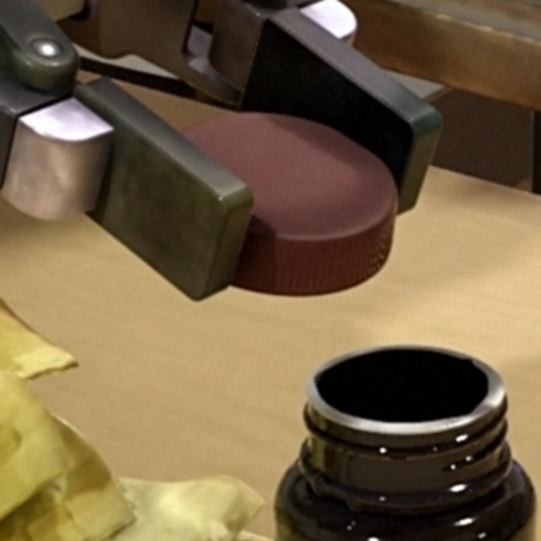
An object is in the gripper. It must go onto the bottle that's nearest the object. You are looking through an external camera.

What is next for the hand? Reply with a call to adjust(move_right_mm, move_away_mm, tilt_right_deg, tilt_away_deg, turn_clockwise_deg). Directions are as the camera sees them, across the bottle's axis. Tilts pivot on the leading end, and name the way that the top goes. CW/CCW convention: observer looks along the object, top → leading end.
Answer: adjust(23.0, 10.0, -10, 9, 0)
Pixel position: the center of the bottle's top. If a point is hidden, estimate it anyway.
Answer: [405, 385]
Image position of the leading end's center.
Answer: [270, 227]
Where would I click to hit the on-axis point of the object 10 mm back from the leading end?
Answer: [279, 178]
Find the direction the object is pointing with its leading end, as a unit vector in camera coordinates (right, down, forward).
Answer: [-0.15, 0.81, 0.56]
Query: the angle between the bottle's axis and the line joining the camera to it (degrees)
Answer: 64.2°
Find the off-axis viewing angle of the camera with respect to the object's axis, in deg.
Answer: 57.8°
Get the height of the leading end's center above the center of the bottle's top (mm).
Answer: 35 mm
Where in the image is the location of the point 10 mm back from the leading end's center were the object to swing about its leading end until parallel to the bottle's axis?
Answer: [269, 173]
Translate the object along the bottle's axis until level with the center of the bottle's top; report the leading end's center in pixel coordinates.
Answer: [273, 412]
